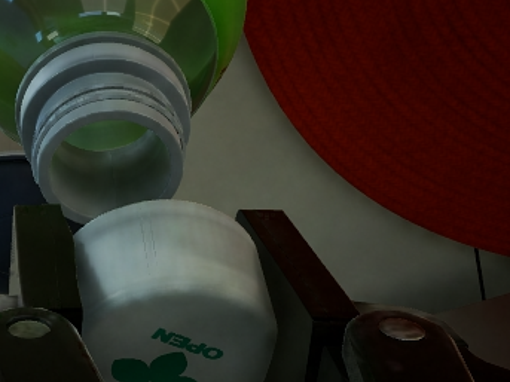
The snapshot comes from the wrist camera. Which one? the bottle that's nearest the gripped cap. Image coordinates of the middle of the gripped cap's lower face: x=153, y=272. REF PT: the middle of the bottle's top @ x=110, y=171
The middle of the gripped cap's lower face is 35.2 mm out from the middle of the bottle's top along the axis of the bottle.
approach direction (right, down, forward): [0.03, -0.62, 0.78]
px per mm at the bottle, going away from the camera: 4.7
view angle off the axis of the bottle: 36°
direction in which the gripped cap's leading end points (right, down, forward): [-0.01, -0.68, 0.73]
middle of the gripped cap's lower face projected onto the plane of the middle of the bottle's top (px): x=133, y=136
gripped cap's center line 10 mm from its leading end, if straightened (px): x=160, y=319

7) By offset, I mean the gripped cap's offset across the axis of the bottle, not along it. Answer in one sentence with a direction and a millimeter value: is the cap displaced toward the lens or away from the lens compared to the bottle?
It is displaced 7 mm toward the lens.

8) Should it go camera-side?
No.

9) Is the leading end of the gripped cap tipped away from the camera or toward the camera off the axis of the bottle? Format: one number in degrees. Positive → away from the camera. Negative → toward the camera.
-5

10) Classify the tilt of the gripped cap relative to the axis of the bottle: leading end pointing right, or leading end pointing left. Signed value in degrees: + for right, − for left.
-1
